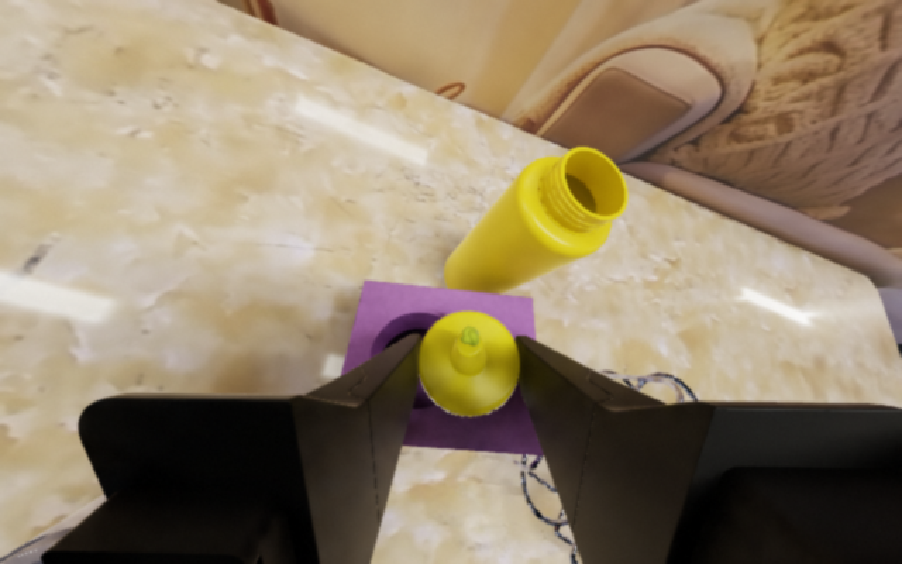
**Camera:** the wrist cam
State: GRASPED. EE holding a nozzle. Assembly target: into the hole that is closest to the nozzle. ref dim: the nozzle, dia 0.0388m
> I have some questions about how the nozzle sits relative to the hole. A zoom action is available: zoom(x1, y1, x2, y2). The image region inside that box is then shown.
zoom(320, 220, 640, 540)
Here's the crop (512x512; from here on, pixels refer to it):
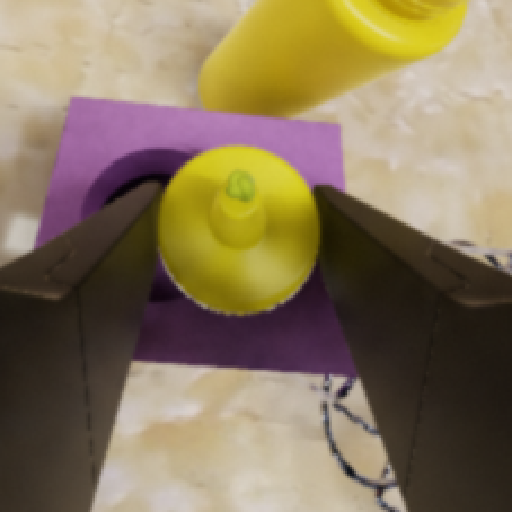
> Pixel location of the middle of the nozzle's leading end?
x=237, y=232
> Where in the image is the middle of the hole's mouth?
x=157, y=218
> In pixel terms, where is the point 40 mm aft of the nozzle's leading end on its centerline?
x=239, y=192
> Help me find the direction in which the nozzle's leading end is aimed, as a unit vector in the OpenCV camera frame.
[0.05, 0.45, 0.89]
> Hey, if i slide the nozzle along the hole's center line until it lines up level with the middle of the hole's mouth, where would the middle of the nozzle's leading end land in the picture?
x=231, y=239
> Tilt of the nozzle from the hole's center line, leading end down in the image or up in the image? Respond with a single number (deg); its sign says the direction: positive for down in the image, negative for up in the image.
-0.8
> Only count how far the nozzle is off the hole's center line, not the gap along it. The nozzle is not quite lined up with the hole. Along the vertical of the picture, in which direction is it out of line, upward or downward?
Downward
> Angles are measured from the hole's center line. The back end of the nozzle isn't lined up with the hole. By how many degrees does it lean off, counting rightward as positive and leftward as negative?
-8.5°
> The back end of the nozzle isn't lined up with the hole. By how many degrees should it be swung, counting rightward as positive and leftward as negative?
+8.5°
